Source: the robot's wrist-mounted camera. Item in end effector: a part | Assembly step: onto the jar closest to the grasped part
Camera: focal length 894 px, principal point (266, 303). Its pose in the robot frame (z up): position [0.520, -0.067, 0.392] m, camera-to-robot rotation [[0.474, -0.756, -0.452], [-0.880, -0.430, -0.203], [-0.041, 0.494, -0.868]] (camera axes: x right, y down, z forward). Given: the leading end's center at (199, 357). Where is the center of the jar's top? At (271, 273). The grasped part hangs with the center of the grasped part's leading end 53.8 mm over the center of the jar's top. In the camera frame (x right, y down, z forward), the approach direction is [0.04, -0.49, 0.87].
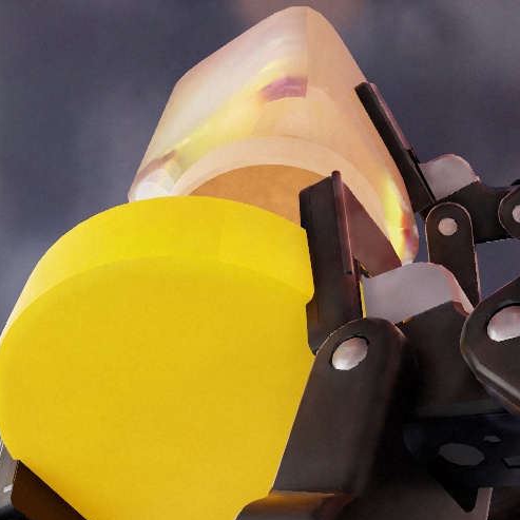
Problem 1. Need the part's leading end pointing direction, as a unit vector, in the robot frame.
[0.09, 0.03, -1.00]

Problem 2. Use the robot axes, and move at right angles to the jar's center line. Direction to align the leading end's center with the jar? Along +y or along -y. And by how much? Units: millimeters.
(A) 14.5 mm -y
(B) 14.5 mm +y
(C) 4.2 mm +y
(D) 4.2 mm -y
A

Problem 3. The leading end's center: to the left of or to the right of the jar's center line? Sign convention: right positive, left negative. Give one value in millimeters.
-11.2

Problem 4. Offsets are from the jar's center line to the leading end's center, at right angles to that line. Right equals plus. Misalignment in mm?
-11.2 mm

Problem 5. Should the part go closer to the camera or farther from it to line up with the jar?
Farther

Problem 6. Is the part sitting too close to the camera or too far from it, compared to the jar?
Too close

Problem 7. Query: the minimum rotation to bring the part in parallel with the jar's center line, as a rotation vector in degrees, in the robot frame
[-2, 5, 0]

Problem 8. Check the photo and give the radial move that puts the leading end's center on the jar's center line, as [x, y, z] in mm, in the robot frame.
[-6.6, -14.5, 0.0]

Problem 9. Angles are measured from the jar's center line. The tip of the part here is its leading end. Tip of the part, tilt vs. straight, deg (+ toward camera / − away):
5.5°

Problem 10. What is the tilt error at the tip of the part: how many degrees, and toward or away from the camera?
5.5° toward the camera
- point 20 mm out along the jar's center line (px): (267, 319)
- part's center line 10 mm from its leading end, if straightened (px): (192, 393)
